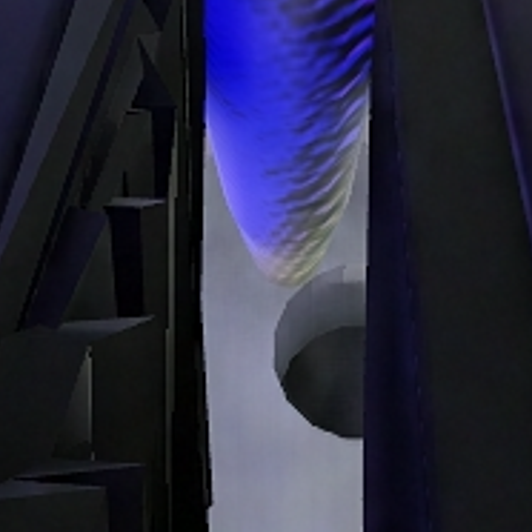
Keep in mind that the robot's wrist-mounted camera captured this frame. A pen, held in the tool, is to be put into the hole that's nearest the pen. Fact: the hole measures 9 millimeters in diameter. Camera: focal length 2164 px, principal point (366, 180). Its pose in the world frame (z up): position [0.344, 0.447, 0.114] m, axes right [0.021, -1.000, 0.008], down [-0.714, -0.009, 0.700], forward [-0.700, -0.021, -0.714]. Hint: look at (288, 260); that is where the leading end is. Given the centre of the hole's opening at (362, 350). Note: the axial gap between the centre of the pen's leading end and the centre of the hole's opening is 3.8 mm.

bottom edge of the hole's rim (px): (362, 441)
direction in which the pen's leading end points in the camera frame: [-0.03, 0.39, 0.92]
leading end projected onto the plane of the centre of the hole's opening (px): (289, 278)
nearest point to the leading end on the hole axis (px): (364, 335)
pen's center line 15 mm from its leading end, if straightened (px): (284, 178)

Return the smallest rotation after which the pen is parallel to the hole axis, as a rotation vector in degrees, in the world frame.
[0, -8, 0]

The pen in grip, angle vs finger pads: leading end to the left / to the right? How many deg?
0°

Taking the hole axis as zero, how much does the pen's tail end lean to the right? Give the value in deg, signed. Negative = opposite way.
0

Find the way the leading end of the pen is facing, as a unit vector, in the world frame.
[-0.92, 0.01, -0.38]

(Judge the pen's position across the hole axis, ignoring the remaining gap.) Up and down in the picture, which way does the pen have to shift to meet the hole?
Down

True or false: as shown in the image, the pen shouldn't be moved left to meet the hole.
True

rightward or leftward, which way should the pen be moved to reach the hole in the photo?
rightward

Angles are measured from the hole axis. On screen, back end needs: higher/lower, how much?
Lower, 8°

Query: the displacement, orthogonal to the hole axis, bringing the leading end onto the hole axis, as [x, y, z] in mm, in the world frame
[-1.9, -3.7, 3.2]

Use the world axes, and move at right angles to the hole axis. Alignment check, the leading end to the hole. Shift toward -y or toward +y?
-y
